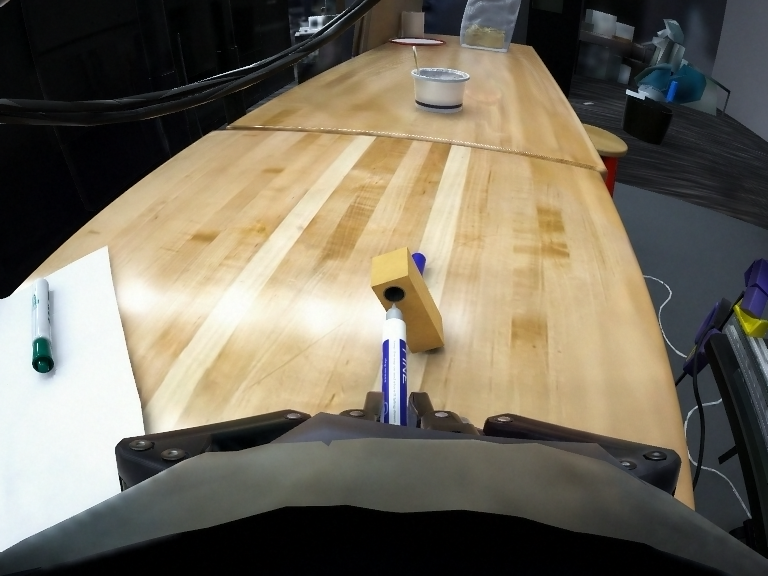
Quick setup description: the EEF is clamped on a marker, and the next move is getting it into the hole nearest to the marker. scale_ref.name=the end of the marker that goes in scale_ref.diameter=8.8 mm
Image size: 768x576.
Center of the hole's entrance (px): (394, 294)
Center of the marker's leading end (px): (394, 303)
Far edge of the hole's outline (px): (394, 301)
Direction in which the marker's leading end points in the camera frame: [0.01, -0.72, 0.69]
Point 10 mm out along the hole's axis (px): (394, 307)
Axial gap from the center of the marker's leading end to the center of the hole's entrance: 3.8 mm
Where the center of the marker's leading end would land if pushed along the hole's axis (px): (394, 298)
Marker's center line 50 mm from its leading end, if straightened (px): (393, 381)

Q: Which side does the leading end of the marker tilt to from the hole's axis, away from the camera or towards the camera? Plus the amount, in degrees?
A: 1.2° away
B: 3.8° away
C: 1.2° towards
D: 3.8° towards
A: D

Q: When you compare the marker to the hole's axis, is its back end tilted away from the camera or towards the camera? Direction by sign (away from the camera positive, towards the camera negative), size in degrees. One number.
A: 3.8

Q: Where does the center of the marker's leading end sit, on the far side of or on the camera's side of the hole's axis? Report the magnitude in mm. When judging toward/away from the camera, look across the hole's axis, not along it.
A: Far side, 3.4 mm

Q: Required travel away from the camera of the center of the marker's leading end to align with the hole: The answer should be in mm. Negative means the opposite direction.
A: -3.4
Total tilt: 3.9°
